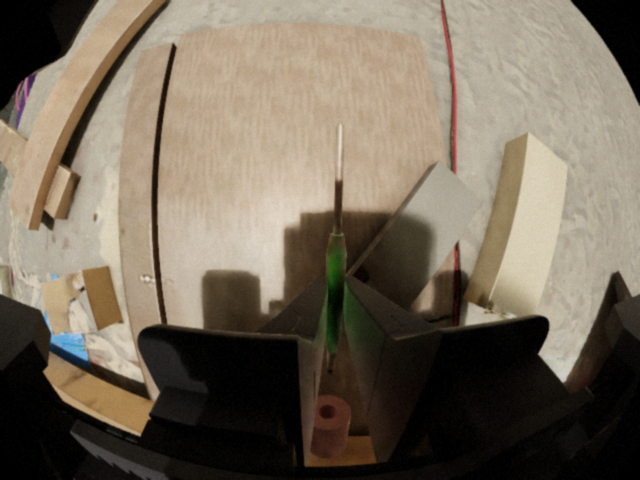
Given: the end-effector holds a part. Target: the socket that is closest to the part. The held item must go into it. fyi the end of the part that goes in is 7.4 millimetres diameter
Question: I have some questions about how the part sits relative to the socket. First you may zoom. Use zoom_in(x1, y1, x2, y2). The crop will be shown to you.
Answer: zoom_in(260, 320, 400, 460)
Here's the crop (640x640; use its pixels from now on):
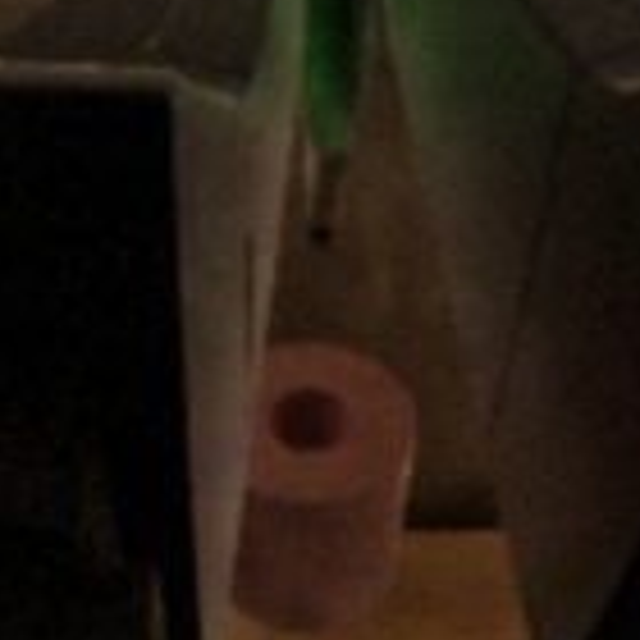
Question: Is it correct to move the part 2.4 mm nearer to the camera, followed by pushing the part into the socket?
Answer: Yes. It's already straight, so go ahead.
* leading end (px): (322, 239)
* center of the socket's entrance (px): (309, 419)
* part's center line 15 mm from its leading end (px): (328, 137)
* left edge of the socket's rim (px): (267, 417)
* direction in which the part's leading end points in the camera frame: [-0.02, 0.96, 0.27]
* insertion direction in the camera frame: [-0.01, 0.95, 0.30]
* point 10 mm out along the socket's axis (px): (312, 373)
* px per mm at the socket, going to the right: 8.1
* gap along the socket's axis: 31.8 mm
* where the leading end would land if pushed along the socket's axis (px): (314, 405)
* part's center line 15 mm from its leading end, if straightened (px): (326, 139)
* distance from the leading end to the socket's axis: 2.4 mm
